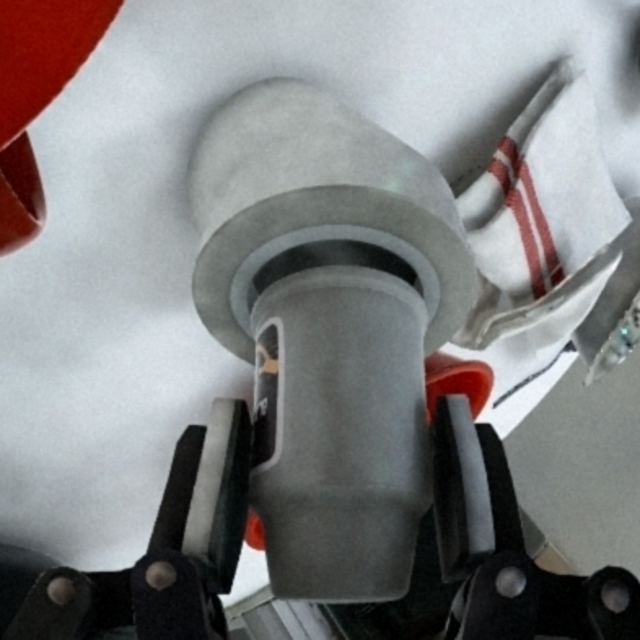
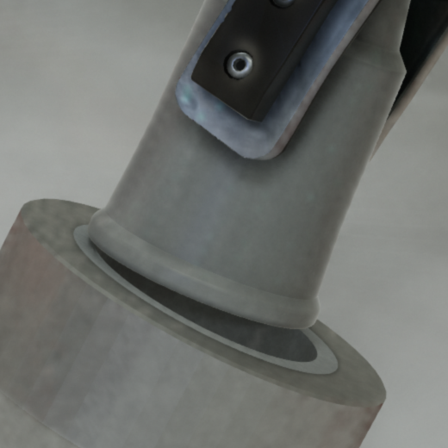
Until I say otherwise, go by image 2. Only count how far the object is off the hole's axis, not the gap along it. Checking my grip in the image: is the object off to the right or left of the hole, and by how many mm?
Left, 2.7 mm
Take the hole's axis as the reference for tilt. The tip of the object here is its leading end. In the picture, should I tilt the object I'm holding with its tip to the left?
Yes
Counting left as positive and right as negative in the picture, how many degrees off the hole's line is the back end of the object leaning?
5°
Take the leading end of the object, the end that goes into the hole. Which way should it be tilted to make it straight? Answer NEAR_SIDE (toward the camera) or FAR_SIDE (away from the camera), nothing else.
FAR_SIDE
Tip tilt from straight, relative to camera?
2° toward the camera.
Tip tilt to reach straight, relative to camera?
2° away from the camera.
